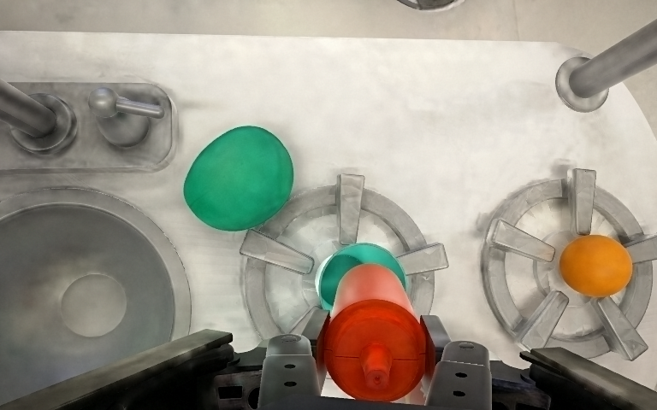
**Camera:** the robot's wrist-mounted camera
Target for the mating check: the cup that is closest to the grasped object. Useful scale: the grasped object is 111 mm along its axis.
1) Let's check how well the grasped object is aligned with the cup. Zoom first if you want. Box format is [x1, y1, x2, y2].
[260, 80, 590, 410]
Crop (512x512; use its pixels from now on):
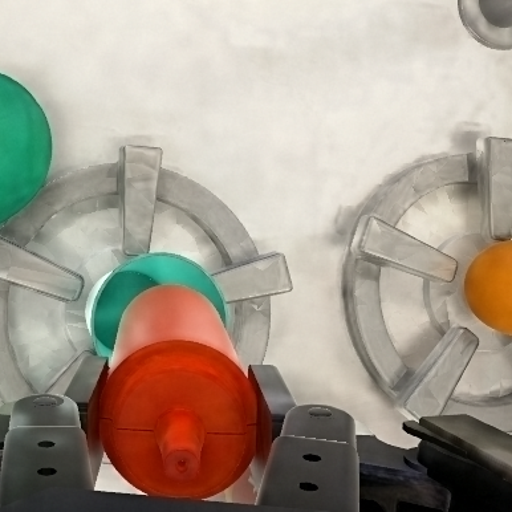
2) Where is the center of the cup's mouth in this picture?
(160, 323)
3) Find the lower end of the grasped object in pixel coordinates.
(170, 336)
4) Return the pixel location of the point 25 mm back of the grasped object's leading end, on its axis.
(172, 354)
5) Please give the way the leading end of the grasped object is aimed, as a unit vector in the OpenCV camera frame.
[0.07, -0.02, 1.00]
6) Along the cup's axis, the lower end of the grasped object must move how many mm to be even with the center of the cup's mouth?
Unclear from nearly end-on: roughly 0 to 27 mm. A look from the side would settle it.
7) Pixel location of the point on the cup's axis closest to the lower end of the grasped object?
(167, 325)
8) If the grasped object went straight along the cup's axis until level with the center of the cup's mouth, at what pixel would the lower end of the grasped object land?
(164, 333)
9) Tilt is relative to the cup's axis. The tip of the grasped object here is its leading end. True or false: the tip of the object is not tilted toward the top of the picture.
False
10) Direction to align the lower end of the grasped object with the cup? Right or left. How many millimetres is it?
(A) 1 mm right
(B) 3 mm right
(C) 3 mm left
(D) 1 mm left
D
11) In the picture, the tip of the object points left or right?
right
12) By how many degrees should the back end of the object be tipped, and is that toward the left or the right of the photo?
12°, toward the right.
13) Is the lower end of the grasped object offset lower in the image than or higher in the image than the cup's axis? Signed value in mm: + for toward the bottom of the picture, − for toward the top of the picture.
4
